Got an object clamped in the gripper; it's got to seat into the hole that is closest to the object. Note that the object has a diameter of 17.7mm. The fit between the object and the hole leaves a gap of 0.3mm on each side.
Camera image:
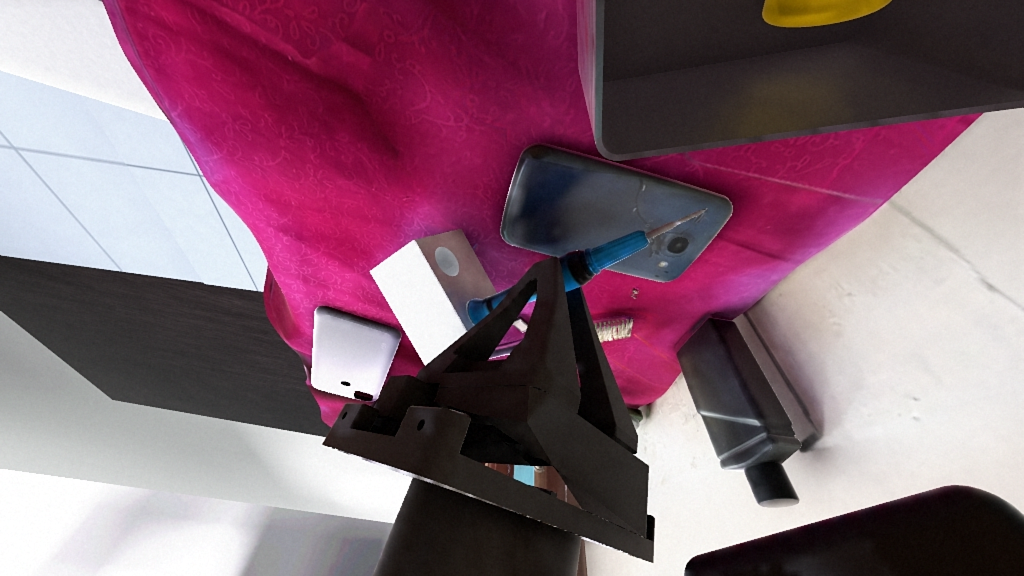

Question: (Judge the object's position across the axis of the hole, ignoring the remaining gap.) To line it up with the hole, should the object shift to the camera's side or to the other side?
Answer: the other side

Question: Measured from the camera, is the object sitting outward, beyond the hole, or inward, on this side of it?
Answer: Inward
